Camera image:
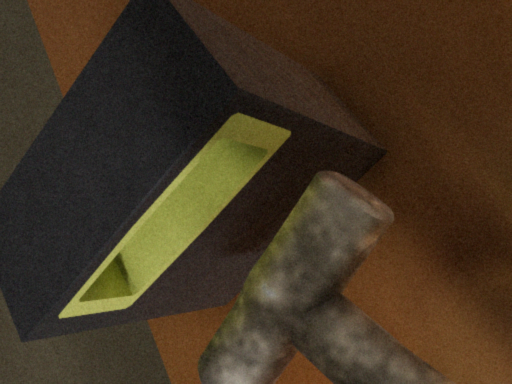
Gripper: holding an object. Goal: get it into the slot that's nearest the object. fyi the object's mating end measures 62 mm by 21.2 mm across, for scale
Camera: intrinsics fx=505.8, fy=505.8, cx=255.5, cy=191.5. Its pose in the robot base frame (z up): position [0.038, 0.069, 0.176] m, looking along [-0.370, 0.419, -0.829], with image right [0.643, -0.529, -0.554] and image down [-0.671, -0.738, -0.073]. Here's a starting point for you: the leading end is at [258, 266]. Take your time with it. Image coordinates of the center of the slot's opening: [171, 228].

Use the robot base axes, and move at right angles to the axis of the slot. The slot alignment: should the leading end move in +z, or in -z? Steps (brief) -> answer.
Move right ≈ -13.7 mm, along [0.85, 0.00, -0.53]
Move away from the camera ≈ -2.7 mm, along [-0.53, 0.00, -0.85]
z: -13.7 × -0.53 + -2.7 × -0.85 = 9.6 mm
Answer: +z
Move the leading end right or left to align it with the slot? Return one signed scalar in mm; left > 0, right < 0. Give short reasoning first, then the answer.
Leading end at [258, 266], slot at [171, 228]
Gap along the axis ≈ 21.4 mm
Pushed straight in, it lands at [217, 204]
Its miss has a component of 50.9 px right
Scale that way ≈ 3.71 px/mm
Offset = 50.9 / 3.71 = 13.7 mm
Answer: 13.7
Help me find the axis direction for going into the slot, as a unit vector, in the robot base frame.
[0.00, 1.00, 0.00]
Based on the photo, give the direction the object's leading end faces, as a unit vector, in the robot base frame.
[-0.22, 0.97, 0.10]
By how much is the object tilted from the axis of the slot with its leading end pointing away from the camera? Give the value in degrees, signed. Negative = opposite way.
2
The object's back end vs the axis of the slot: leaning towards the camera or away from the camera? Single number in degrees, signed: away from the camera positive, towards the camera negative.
-2
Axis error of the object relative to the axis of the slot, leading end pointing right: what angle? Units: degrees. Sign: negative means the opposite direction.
-14
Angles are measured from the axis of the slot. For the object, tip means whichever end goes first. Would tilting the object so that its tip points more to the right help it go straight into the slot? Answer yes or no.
yes
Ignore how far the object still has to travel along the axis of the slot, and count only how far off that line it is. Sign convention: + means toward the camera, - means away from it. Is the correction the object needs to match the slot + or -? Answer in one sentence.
The correction is +.
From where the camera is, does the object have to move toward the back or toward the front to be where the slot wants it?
front
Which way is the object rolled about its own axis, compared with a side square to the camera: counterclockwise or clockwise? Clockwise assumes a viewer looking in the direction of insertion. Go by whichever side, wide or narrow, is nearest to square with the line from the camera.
Counterclockwise
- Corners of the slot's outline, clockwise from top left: [219, 136], [271, 150], [136, 295], [74, 302]
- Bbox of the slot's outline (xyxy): [74, 136, 271, 302]
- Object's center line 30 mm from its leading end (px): [350, 348]
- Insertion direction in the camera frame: [-0.53, -0.74, 0.42]
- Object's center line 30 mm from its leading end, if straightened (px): [326, 369]
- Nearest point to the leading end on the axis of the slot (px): [211, 294]
